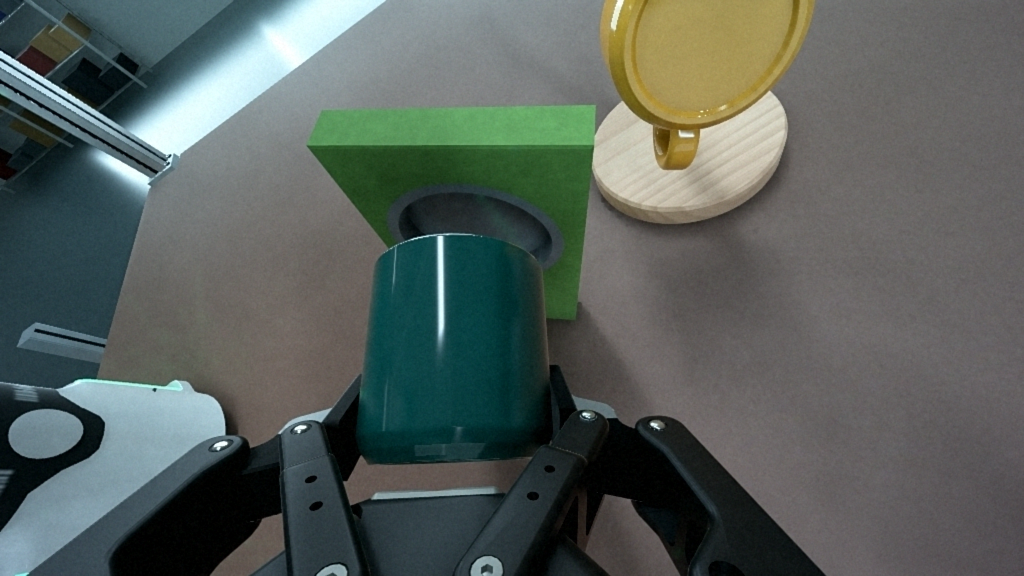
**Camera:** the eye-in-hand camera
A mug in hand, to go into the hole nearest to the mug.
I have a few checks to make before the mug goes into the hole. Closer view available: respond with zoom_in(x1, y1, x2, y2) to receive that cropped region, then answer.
zoom_in(180, 80, 630, 530)
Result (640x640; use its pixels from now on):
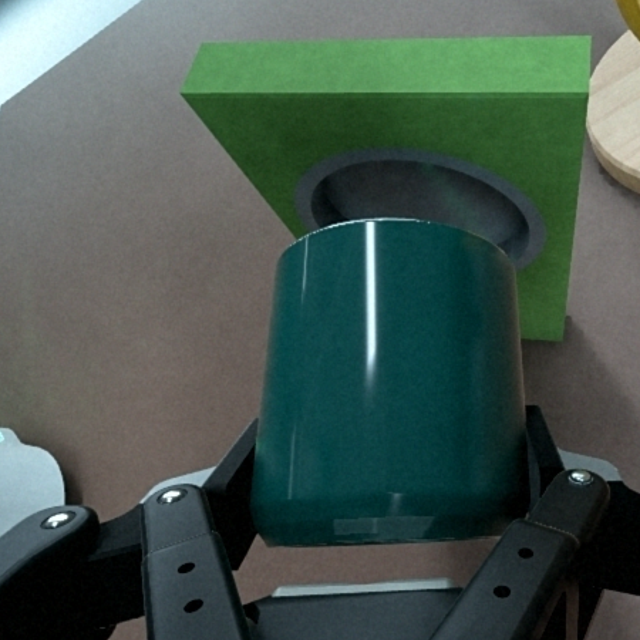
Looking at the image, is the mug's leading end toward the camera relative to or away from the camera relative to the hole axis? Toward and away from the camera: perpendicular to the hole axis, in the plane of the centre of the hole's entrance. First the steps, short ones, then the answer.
Leading end at (398, 281), hole at (421, 230)
Gap along the axis ≈ 26.7 mm
Pushed straight in, it lands at (412, 209)
Its miss has a component of 18.9 px toward the camera
Scale that way ≈ 1.52 px/mm
Offset = 18.9 / 1.52 = 12.4 mm
So: Toward
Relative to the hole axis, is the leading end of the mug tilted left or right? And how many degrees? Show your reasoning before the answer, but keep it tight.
Leading end at (398, 281)
50 mm back along its center line: (396, 446)
If it were straight, that would be at (368, 445)
The difference has a component of 27.5 px right
At about 3.71 px/mm, that's 27.5 / 3.71 = 7.4 mm
Its back end leans asin(7.4 / 50) = 9° that way, so its leading end points left
So: Left, 9°
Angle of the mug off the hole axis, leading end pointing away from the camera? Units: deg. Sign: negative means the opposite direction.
+3
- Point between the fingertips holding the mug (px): (402, 430)
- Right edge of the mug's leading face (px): (511, 287)
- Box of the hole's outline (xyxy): [311, 159, 530, 278]
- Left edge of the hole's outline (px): (310, 208)
